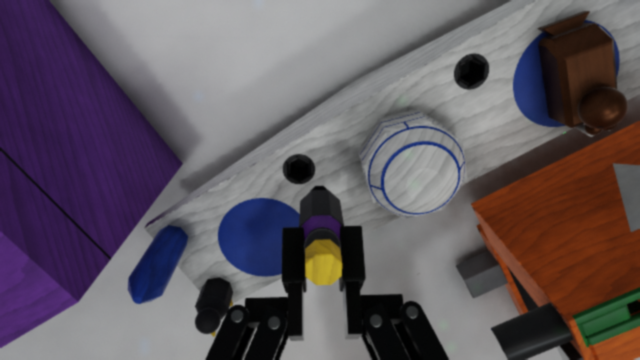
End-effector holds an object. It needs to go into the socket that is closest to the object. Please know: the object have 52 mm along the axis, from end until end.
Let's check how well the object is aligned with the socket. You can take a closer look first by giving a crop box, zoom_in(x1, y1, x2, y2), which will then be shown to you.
zoom_in(250, 150, 350, 250)
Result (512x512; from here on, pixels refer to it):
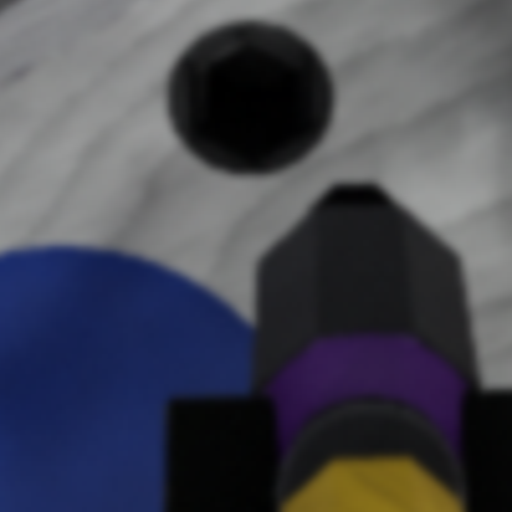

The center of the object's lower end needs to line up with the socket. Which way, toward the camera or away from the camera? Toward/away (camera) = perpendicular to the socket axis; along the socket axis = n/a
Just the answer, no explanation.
Toward

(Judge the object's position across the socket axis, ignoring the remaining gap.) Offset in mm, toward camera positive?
-1.2 mm

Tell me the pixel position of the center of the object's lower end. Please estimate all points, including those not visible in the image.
(354, 214)

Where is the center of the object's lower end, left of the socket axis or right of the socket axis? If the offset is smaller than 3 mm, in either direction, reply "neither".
Right

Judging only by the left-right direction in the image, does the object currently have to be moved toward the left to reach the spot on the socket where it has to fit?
Yes

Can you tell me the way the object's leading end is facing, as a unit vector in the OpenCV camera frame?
[-0.02, -0.38, 0.92]

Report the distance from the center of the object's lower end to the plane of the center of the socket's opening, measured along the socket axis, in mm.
20.4 mm

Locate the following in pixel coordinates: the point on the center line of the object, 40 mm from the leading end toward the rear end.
(370, 499)

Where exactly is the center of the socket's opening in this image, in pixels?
(250, 99)

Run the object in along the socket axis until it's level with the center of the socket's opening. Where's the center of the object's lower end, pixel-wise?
(347, 111)

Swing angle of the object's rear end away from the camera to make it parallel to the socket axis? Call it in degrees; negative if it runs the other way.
+1
